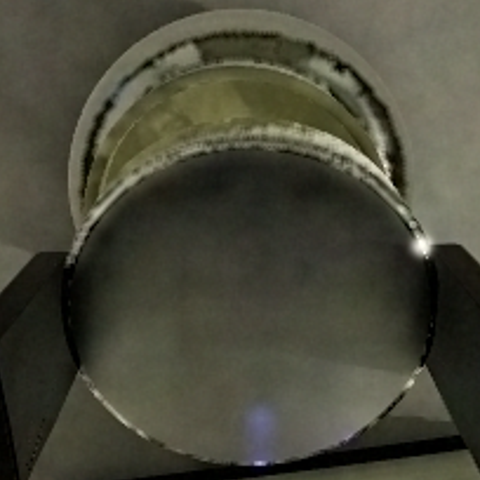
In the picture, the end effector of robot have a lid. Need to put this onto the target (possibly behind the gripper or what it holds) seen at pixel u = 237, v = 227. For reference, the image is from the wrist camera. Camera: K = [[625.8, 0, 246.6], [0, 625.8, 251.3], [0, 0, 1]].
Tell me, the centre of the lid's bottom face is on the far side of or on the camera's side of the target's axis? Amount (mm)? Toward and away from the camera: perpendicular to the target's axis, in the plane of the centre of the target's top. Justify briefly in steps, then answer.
Leading end at [249, 287], target at [237, 227]
Gap along the axis ≈ 10.7 mm
Pushed straight on, it lands at [250, 266]
Its miss has a component of 37.3 px away from the camera
Scale that way ≈ 4.73 px/mm
Offset = 37.3 / 4.73 = 7.9 mm
Answer: 7.9 mm to the far side

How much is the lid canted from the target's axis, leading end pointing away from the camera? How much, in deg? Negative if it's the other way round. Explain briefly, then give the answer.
Leading end at [249, 287]
10 mm back along its center line: [250, 314]
If it were straight, that would be at [248, 310]
The difference has a component of 4.3 px away from the camera
At about 5.32 px/mm, that's 4.3 / 5.32 = 0.8 mm
Its rear end leans asin(0.8 / 10) = 5° that way, so its leading end points towards the camera
Answer: -5

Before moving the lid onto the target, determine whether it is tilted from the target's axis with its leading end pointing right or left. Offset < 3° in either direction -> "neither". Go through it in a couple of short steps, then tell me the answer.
Leading end at [249, 287]
10 mm back along its center line: [250, 314]
If it were straight, that would be at [248, 310]
The difference has a component of 1.6 px right
At about 5.87 px/mm, that's 1.6 / 5.87 = 0.3 mm
Its rear end leans asin(0.3 / 10) = 2° that way, so its leading end points left
Answer: neither

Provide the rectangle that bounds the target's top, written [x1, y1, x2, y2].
[82, 65, 393, 365]

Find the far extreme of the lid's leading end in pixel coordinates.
[238, 422]

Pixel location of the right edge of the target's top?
[393, 238]

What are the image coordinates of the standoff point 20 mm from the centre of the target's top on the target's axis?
[233, 264]

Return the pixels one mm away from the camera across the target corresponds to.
4.8

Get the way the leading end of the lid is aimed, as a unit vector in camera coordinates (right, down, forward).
[0.00, -0.42, 0.91]

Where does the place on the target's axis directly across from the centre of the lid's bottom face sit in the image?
[235, 245]

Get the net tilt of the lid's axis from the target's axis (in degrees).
5
